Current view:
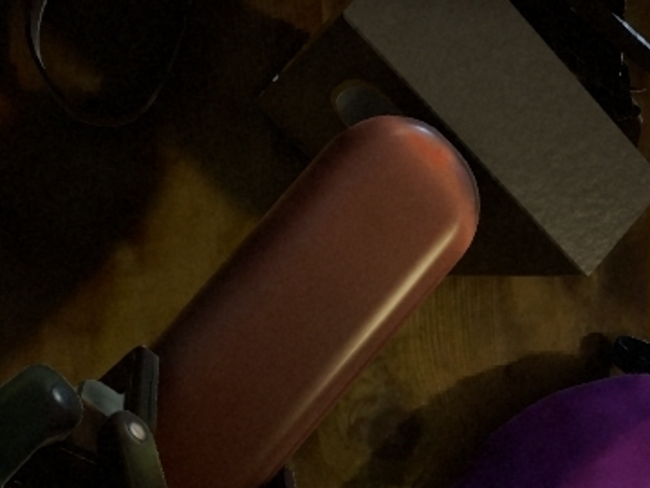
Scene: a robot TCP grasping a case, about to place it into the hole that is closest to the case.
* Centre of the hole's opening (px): (401, 150)
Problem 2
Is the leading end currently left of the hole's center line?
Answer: No
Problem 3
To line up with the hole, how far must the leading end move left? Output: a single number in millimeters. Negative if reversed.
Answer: 8.5
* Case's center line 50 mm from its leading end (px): (328, 275)
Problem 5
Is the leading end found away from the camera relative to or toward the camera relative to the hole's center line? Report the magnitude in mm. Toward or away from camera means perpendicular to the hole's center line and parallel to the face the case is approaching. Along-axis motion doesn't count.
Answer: Toward, 25.2 mm
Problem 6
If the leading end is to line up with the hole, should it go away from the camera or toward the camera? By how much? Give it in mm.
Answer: Away, 25.2 mm
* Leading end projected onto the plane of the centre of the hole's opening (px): (447, 138)
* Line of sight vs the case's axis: 63°
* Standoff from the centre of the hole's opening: 3.7 mm
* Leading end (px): (439, 148)
